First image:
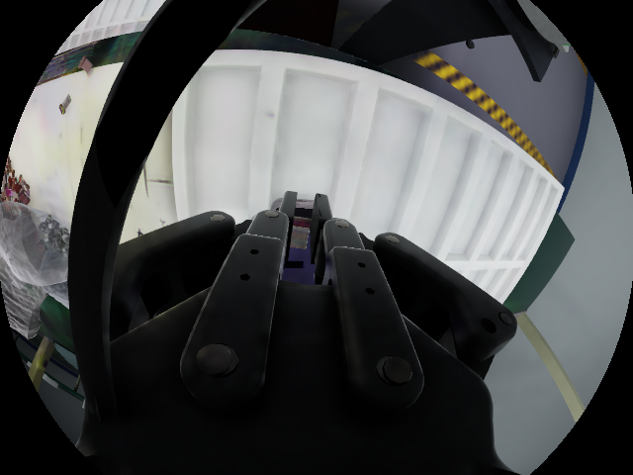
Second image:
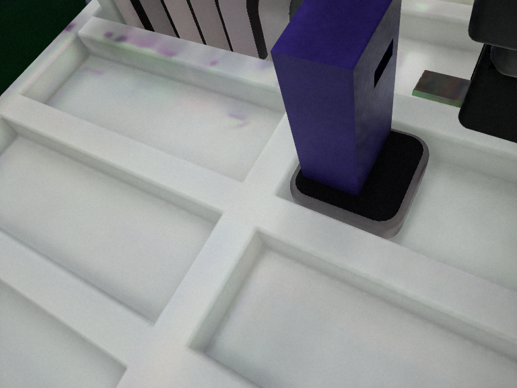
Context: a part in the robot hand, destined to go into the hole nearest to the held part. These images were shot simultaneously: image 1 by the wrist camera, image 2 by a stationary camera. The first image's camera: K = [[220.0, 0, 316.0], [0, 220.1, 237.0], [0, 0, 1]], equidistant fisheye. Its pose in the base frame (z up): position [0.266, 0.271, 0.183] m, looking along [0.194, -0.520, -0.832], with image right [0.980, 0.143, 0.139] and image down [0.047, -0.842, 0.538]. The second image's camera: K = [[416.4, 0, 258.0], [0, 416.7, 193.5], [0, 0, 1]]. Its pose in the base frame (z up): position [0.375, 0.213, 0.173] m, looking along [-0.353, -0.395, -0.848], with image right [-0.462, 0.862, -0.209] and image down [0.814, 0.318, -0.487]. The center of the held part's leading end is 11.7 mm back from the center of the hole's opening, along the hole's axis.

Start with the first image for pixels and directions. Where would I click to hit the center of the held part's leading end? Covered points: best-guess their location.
[297, 247]
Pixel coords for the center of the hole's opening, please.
[292, 264]
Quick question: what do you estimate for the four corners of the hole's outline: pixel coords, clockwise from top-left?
[280, 260], [303, 261], [304, 268], [280, 267]
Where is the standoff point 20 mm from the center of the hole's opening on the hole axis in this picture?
[296, 237]
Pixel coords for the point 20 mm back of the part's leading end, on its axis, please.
[302, 218]
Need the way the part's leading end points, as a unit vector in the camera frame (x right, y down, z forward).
[-0.19, 0.84, 0.51]
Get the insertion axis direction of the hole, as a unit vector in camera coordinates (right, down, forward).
[-0.17, 0.84, 0.51]
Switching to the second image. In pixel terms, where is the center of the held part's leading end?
[418, 82]
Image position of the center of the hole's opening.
[383, 63]
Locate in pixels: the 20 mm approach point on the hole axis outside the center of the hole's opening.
[450, 77]
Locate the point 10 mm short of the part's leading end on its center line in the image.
[452, 90]
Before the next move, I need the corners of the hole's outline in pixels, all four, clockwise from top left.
[393, 37], [392, 54], [373, 89], [374, 72]
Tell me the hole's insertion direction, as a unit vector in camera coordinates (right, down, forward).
[-0.85, -0.34, 0.40]
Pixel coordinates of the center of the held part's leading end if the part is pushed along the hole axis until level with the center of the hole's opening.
[380, 73]
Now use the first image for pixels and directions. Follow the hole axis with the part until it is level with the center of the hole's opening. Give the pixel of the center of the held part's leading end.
[295, 262]
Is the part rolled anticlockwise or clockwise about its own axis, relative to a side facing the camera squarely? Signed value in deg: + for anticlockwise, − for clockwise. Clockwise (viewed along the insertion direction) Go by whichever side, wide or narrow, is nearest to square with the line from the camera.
4
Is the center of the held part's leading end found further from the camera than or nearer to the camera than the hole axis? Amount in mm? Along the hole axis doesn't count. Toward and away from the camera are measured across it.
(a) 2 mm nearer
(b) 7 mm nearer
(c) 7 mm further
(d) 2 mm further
d
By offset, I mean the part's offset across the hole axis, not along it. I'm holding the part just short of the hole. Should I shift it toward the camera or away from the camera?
I should shift it toward the camera.
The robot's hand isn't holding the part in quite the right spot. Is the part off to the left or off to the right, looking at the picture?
It's off to the right.
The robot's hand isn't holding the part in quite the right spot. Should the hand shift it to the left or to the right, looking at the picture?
It should shift it to the left.
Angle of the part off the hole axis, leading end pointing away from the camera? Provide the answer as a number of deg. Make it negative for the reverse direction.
0
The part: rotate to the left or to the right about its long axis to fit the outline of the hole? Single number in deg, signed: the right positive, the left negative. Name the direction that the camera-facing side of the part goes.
7
